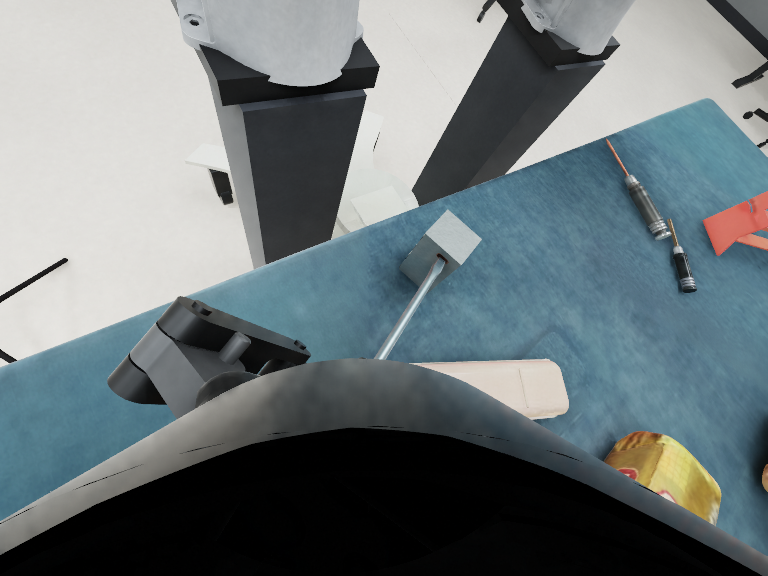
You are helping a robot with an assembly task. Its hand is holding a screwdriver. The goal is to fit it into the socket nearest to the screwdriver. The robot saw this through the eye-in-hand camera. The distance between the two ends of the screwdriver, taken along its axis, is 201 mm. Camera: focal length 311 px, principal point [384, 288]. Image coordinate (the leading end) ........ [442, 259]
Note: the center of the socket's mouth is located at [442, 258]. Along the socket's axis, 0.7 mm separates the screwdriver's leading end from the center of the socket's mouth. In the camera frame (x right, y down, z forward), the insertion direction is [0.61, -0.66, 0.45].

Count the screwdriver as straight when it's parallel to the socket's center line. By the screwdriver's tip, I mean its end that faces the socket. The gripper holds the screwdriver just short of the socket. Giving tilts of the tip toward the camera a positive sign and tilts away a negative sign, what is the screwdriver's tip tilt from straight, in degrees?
-8°
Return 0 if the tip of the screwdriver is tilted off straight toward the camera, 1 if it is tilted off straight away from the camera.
1
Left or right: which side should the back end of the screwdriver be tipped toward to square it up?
Left
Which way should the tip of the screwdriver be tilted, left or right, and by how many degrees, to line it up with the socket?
Right, 6 degrees
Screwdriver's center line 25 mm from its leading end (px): [429, 281]
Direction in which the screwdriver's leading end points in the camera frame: [0.48, -0.66, 0.57]
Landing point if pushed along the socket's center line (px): [442, 259]
